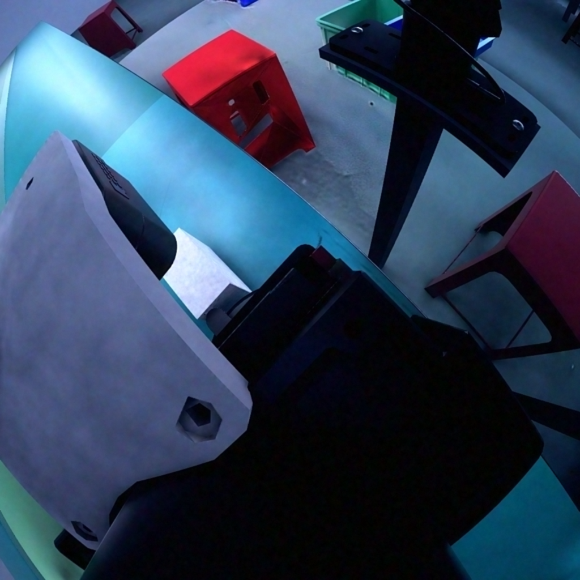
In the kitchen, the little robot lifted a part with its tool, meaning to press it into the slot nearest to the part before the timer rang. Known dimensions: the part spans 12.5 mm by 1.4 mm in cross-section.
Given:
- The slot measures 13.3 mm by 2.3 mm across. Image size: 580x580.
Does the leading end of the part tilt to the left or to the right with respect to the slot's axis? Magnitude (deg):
0°
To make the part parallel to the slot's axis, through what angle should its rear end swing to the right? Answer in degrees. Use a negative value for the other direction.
0
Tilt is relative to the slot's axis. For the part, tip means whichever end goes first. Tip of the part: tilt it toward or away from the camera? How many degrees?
Toward, 5°
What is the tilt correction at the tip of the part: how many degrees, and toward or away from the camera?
5° toward the camera
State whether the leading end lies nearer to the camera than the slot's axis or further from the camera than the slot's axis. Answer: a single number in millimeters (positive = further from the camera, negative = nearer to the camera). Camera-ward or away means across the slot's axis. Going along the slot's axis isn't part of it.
1.1
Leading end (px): [209, 311]
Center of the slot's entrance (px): [212, 306]
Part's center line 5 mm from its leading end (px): [214, 317]
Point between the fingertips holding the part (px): [273, 380]
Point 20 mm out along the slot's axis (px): [236, 332]
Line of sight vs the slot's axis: 67°
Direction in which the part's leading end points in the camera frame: [-0.69, -0.64, 0.33]
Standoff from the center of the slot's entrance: 0.6 mm
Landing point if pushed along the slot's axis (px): [208, 310]
